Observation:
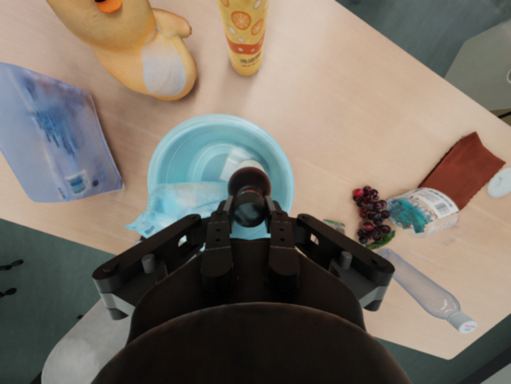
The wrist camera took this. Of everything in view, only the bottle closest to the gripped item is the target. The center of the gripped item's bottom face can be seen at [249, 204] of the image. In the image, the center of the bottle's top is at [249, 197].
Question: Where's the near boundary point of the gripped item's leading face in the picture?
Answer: [249, 191]
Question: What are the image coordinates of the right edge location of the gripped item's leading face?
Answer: [264, 205]
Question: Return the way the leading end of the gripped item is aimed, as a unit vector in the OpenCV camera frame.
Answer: [-0.03, -0.52, 0.85]
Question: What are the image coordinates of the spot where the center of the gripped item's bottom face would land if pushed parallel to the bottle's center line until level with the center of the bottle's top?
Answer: [249, 193]
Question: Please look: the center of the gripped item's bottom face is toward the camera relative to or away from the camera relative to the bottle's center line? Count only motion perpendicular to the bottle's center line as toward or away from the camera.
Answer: toward
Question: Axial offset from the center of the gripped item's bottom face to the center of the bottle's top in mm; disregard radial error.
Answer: Unclear from this far: probably 27 to 47 mm. A closer look would settle it.
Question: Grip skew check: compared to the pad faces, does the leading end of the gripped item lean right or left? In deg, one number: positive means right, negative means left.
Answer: 0
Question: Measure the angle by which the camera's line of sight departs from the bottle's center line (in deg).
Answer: 20°
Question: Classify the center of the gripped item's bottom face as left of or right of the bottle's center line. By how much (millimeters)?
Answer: right, 0.1 mm
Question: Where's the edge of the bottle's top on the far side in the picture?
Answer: [249, 209]
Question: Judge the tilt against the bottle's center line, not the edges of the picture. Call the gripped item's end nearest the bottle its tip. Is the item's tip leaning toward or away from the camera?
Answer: It's leaning toward the camera.
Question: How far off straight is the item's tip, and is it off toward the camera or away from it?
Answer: 14°, toward the camera
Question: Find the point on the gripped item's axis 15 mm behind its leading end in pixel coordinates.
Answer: [249, 214]
